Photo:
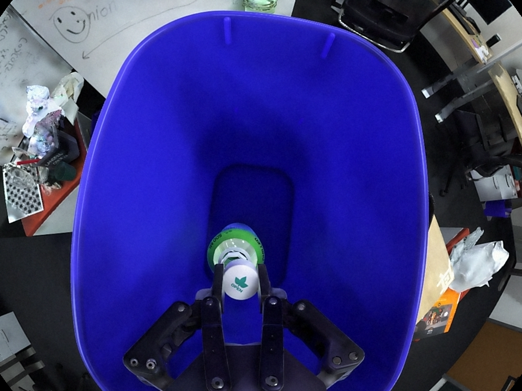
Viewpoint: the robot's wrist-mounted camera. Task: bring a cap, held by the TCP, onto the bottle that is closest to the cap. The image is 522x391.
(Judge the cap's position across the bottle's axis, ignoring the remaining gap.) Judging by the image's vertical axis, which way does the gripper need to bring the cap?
Up

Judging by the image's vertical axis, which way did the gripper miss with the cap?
Down

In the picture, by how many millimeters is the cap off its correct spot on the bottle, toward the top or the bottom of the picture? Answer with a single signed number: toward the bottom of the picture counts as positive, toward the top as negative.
+5 mm

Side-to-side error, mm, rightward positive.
6 mm

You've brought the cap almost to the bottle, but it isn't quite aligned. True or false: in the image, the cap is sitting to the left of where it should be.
False
